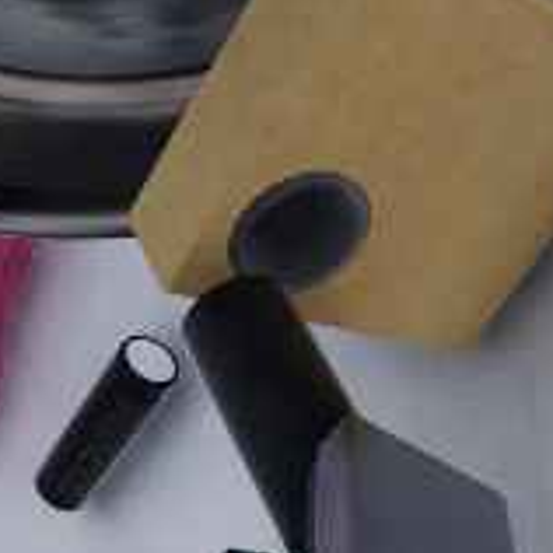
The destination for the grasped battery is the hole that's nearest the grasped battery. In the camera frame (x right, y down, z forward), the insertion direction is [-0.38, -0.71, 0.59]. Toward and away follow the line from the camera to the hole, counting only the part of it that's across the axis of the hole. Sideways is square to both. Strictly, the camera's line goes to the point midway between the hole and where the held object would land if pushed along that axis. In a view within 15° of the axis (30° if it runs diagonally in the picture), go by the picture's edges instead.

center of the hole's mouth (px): (301, 235)
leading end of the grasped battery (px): (228, 305)
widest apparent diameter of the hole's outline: 128 px
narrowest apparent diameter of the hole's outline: 91 px
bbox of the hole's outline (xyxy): [240, 182, 360, 285]
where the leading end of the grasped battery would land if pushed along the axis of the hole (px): (223, 295)
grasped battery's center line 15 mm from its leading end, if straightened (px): (273, 389)

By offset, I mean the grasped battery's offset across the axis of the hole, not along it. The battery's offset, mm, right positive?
-11.9 mm

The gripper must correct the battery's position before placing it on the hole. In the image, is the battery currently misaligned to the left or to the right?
To the left

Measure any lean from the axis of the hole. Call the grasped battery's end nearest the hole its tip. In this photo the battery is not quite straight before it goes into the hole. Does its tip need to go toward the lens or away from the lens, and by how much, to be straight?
Away from the lens, 8.6°

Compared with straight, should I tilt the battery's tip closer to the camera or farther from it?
Farther from the camera.

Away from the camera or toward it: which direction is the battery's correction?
Toward the camera.

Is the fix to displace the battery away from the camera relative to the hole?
No
